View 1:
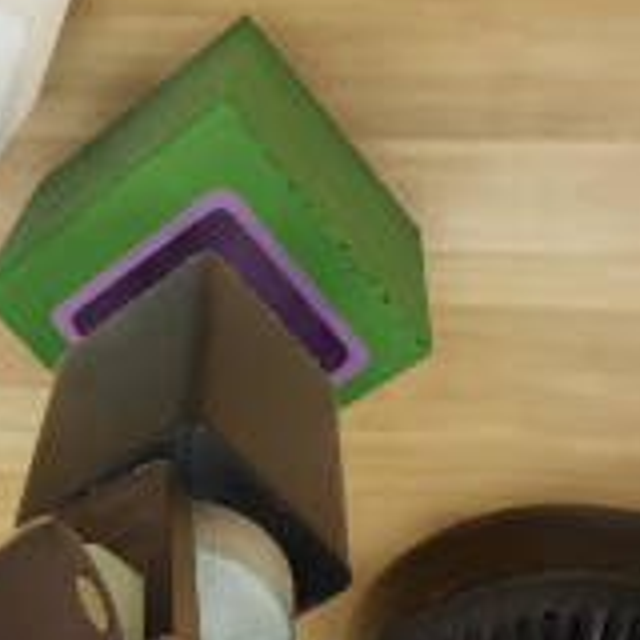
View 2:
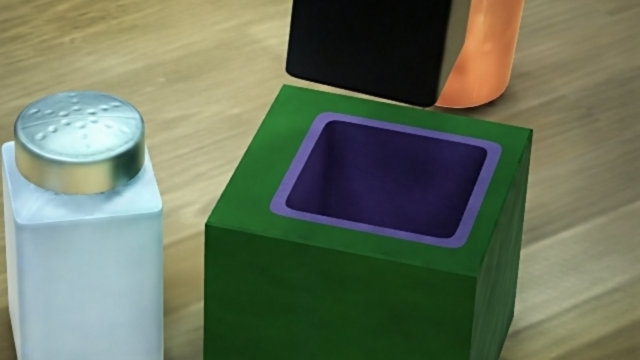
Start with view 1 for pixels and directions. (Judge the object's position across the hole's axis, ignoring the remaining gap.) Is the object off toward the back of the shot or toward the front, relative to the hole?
Toward the front

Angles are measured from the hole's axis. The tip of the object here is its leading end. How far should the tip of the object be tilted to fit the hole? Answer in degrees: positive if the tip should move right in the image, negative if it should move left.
+4°

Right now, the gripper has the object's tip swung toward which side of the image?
Left

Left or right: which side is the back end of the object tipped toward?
Right
